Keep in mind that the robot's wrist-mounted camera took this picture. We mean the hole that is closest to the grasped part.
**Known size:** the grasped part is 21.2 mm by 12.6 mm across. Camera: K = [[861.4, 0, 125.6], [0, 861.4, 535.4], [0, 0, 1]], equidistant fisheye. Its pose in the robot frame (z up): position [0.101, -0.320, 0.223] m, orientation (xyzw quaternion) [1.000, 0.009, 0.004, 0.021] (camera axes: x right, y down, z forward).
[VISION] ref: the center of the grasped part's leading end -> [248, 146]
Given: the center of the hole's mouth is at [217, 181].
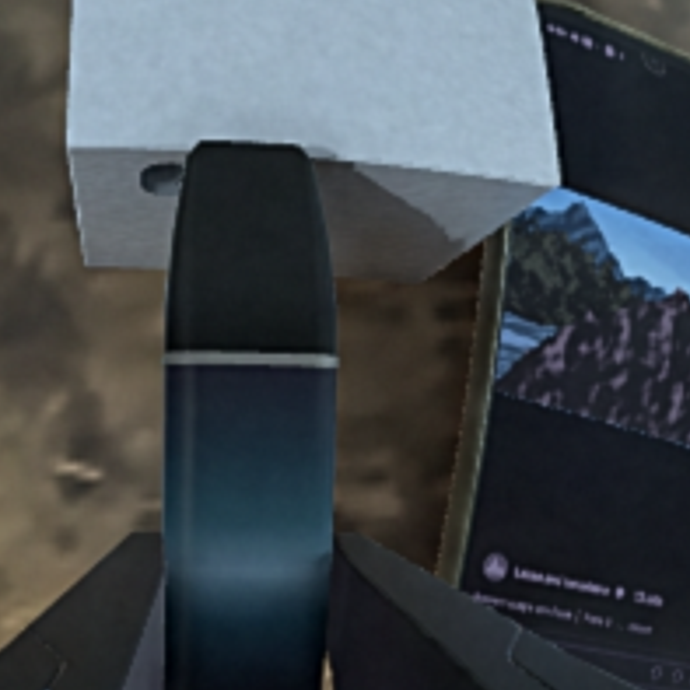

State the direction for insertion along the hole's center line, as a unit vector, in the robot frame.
[0.00, 1.00, 0.00]
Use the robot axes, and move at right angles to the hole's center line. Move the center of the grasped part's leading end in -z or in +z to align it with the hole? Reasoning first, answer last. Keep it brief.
Move right ≈ -4.2 mm, along [0.99, 0.00, 0.13]
Move away from the camera ≈ 15.0 mm, along [0.13, 0.00, -0.99]
z: -4.2 × 0.13 + 15.0 × -0.99 = -15.4 mm
Answer: -z
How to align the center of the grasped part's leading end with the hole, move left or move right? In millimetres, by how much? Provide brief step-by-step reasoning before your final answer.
Leading end at [248, 146], hole at [217, 181]
Gap along the axis ≈ 0.8 mm
Pushed straight in, it lands at [248, 140]
Its miss has a component of 31.8 px right
Scale that way ≈ 7.5 px/mm
Offset = 31.8 / 7.5 = 4.2 mm
Answer: 4.2 mm left
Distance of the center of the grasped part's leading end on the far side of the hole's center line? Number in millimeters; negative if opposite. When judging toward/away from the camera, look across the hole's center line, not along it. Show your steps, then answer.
Leading end at [248, 146], hole at [217, 181]
Gap along the axis ≈ 0.8 mm
Pushed straight in, it lands at [248, 140]
Its miss has a component of 41.8 px toward the camera
Scale that way ≈ 2.79 px/mm
Offset = 41.8 / 2.79 = 15.0 mm
Answer: -15.0
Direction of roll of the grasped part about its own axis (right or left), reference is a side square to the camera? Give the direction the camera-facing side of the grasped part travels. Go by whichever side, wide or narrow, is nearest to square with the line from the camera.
right
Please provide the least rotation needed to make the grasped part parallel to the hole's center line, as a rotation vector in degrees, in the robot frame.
[-7, 0, -1]
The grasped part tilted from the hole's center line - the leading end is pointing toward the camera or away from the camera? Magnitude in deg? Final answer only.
7° toward
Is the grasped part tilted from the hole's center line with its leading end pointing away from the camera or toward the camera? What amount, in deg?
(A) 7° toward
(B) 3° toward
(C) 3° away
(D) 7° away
A
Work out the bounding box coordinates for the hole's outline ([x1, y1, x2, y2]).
[139, 162, 296, 199]
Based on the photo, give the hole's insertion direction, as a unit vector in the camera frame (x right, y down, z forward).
[0.02, -1.00, -0.04]
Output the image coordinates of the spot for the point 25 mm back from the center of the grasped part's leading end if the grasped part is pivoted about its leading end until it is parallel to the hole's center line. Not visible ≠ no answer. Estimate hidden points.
[250, 338]
